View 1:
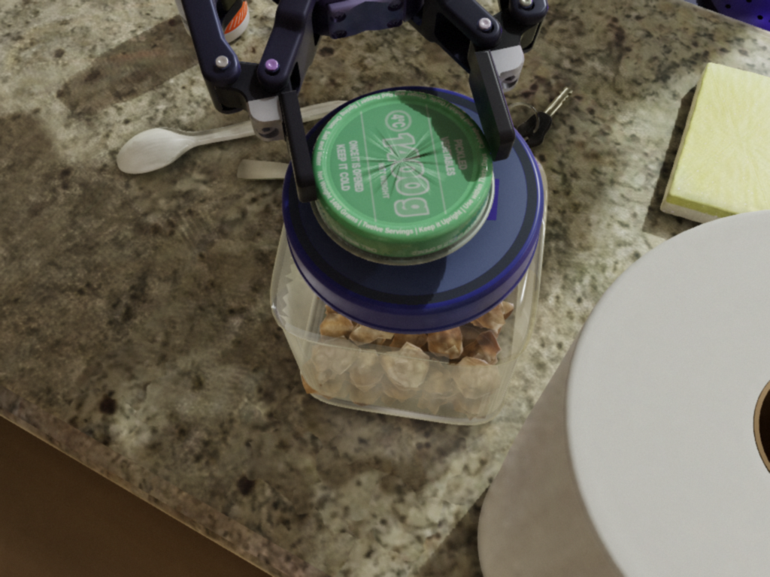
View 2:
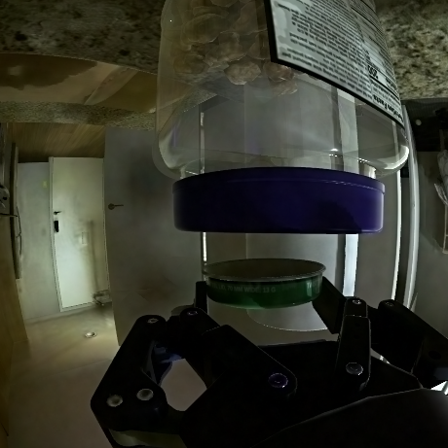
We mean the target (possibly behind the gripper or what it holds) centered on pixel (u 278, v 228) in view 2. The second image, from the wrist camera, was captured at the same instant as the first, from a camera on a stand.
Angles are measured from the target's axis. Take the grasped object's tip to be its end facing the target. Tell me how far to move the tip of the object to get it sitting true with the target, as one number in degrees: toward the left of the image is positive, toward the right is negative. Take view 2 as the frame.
-2°

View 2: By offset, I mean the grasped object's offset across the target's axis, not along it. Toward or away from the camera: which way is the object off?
Away from the camera

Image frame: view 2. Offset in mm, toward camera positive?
-7.5 mm

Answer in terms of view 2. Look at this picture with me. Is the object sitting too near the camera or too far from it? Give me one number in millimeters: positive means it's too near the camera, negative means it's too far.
-7.5 mm

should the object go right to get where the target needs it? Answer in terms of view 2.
yes

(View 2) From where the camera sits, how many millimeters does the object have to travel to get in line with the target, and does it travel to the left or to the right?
8.6 mm, to the right

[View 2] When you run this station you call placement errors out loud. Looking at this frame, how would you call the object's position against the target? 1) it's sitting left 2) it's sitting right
1
